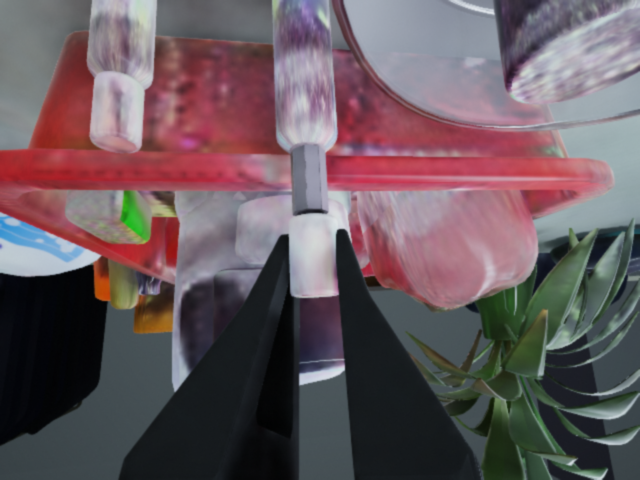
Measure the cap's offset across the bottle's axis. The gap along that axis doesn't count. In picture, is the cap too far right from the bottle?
Yes
